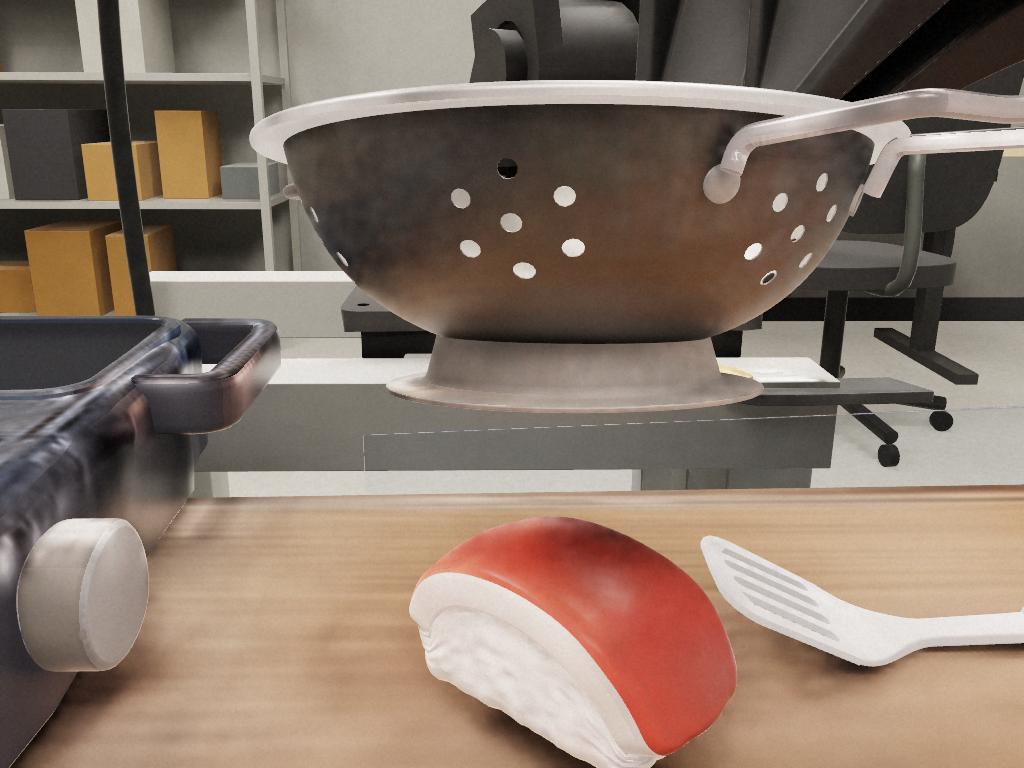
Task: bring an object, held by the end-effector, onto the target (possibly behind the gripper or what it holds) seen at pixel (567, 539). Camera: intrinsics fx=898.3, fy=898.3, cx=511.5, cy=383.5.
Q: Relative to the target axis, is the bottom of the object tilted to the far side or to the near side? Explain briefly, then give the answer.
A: If it were straight, the object would be seen about 73° from end-on
It's seen about 83° from end-on
Its upper end leans 83 - 73 = 10° to the far side, so its bottom points to the near side
Answer: near side
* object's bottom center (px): (572, 388)
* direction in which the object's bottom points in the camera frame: [-0.01, 0.99, 0.11]
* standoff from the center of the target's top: 28.4 mm
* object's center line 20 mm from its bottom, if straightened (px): (575, 266)
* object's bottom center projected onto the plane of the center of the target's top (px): (568, 545)
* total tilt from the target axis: 10 degrees
